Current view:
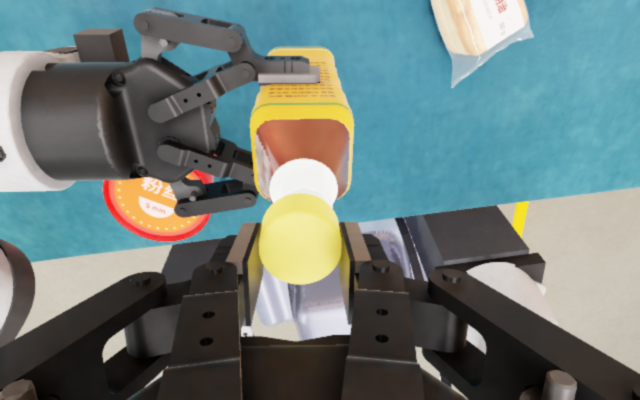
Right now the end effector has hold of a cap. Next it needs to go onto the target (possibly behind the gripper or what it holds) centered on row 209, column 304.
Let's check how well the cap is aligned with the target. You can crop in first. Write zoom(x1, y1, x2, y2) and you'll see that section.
zoom(210, 120, 380, 290)
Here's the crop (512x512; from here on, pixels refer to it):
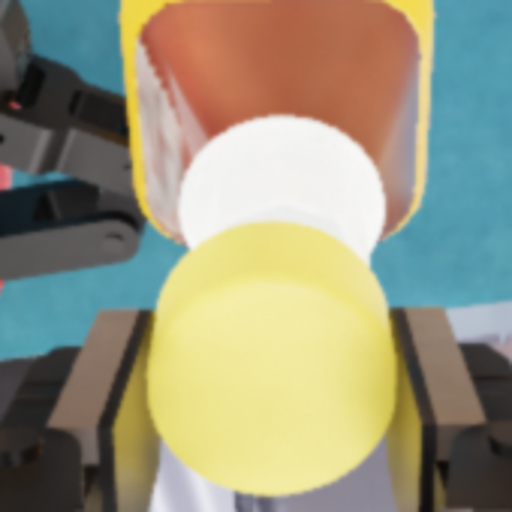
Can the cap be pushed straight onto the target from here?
No. Swing the cap's rear end 10° away from the camera, pivoting on its leading end. Shift the cap 2 mm right and 4 mm away from the camera. Then push it straight on.
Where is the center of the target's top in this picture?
[283, 270]
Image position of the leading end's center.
[272, 328]
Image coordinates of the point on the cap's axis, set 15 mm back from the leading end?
[272, 383]
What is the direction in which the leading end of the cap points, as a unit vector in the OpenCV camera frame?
[-0.05, -0.37, 0.93]
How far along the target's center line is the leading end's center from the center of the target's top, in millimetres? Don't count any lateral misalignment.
20 mm
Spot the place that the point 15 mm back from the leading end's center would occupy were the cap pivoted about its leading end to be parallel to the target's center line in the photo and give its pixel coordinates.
[272, 401]
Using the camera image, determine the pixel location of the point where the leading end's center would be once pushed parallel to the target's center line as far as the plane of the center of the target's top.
[271, 247]
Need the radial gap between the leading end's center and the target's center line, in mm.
4 mm
